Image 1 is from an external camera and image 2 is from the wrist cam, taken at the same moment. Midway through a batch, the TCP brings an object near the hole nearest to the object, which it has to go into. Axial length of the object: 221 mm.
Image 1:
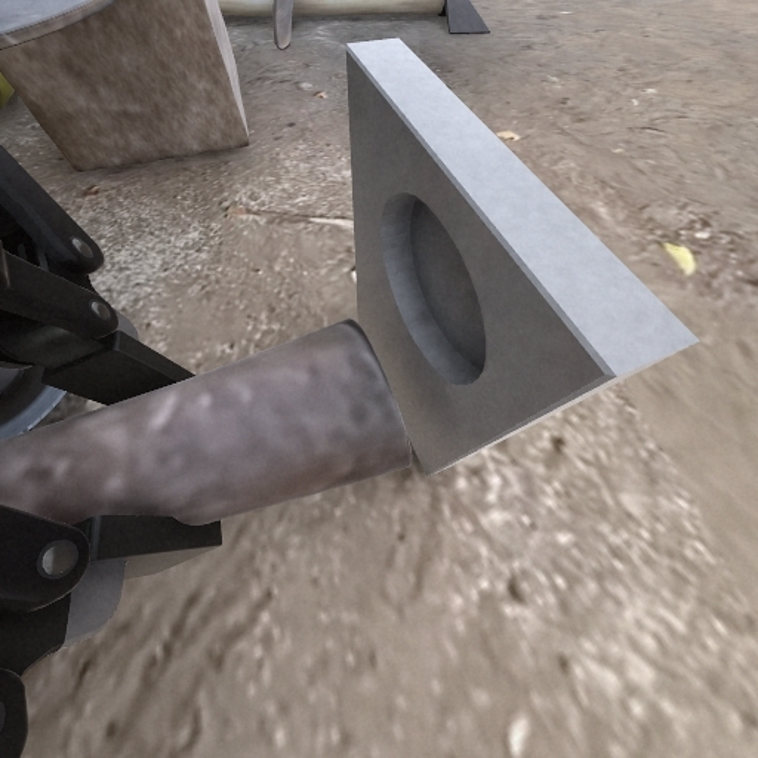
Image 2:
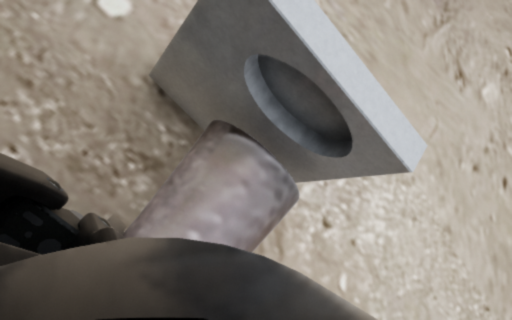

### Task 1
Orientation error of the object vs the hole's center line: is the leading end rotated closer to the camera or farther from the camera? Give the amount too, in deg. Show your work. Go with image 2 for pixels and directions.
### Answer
Leading end at (254, 161)
30 mm back along its center line: (216, 208)
If it were straight, that would be at (216, 209)
The difference has a component of 0.2 px farther from the camera
At about 0.51 px/mm, that's 0.2 / 0.51 = 0.4 mm
Its rear end leans asin(0.4 / 30) = 1° that way, so its leading end points closer to the camera
Answer: closer, 1 degree

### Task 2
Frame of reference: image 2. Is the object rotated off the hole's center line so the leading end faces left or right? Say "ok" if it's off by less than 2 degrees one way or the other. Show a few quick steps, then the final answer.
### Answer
Leading end at (254, 161)
30 mm back along its center line: (216, 208)
If it were straight, that would be at (216, 209)
The difference has a component of 0.8 px left
At about 2.21 px/mm, that's 0.8 / 2.21 = 0.4 mm
Its rear end leans asin(0.4 / 30) = 1° that way, so its leading end points right
Answer: ok

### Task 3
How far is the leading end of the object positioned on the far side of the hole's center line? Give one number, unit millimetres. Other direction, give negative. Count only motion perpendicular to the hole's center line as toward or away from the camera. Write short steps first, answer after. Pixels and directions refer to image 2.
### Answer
Image 2: leading end at (254, 161), hole at (295, 110)
Image 1: leading end at (378, 388), hole at (421, 291)
Let g be the gap along the axis, d the offset away from image 2's camera, and s the offset to the right in image 2
s ≈ -0.1 mm
In image 2 it looks 31.3 mm out along the axis: 0.84 g + 0.55 d = 31.3
In image 1 it looks 27.2 mm across the axis (down is positive): 0.81 d + 0.59 s = 27.2
Solving: g = 15.2 mm, d = 33.7 mm
Answer: 33.7
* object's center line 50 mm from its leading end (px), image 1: (233, 440)
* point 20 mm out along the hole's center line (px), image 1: (352, 312)
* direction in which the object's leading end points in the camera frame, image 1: [0.93, -0.33, 0.18]
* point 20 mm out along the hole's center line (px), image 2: (269, 144)
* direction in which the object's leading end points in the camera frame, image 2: [0.58, -0.72, 0.38]
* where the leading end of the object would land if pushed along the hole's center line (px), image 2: (272, 139)
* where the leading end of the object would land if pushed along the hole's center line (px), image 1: (417, 373)
